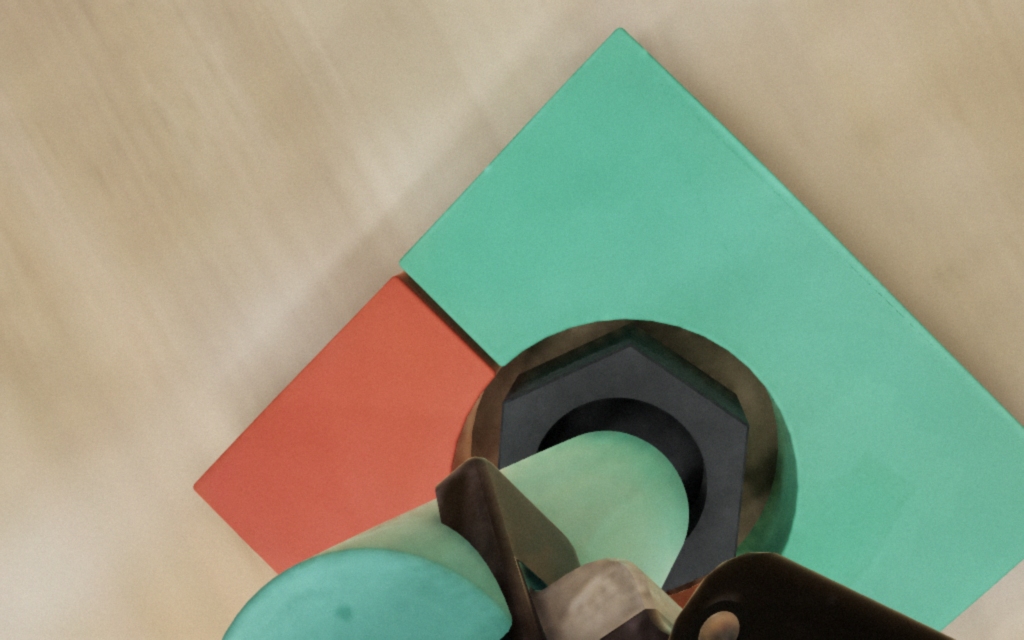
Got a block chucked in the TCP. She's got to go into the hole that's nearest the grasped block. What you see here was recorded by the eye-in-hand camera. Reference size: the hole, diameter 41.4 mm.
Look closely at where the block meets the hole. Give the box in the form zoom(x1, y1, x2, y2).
zoom(440, 270, 810, 640)
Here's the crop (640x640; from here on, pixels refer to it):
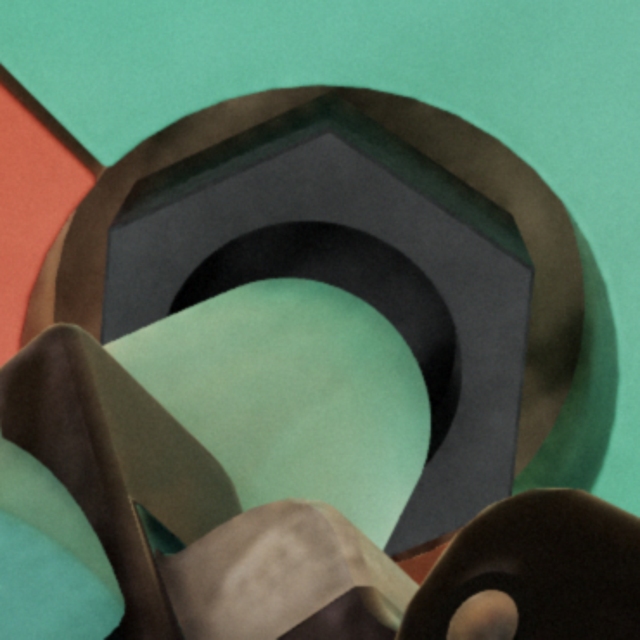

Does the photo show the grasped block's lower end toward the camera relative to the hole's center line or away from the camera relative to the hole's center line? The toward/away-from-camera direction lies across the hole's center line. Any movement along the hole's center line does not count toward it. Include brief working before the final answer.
Leading end at [291, 415], hole at [308, 368]
Gap along the axis ≈ 6.3 mm
Pushed straight in, it lands at [292, 401]
Its miss has a component of 34.4 px away from the camera
Scale that way ≈ 7.08 px/mm
Offset = 34.4 / 7.08 = 4.9 mm
Answer: Away

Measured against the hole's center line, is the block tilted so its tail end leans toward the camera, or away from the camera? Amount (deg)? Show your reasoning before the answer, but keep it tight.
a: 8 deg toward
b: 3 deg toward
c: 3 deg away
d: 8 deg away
Leading end at [291, 415]
50 mm back along its center line: [220, 482]
If it were straight, that would be at [279, 552]
The difference has a component of 60.4 px toward the camera
At about 8.79 px/mm, that's 60.4 / 8.79 = 6.9 mm
Its tail end leans asin(6.9 / 50) = 8° that way, so its leading end points away from the camera
Answer: a

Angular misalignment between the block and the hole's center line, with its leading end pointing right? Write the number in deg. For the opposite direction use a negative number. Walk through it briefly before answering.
Leading end at [291, 415]
50 mm back along its center line: [220, 482]
If it were straight, that would be at [279, 552]
The difference has a component of 64.0 px left
At about 9.19 px/mm, that's 64.0 / 9.19 = 7.0 mm
Its tail end leans asin(7.0 / 50) = 8° that way, so its leading end points right
Answer: 8

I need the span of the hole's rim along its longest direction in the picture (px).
305 px

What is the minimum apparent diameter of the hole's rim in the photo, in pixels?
290 px

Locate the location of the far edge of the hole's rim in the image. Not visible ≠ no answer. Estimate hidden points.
[297, 513]

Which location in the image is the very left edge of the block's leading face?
[156, 399]

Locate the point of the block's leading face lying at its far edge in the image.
[278, 553]

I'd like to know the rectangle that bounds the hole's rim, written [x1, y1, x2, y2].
[159, 222, 461, 513]

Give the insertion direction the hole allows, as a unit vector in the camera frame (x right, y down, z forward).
[0.11, -0.13, 0.98]

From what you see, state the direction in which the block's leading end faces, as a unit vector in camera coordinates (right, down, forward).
[0.24, 0.02, 0.97]

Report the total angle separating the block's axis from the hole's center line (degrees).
11 deg

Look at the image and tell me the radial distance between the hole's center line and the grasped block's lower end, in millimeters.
5.2 mm
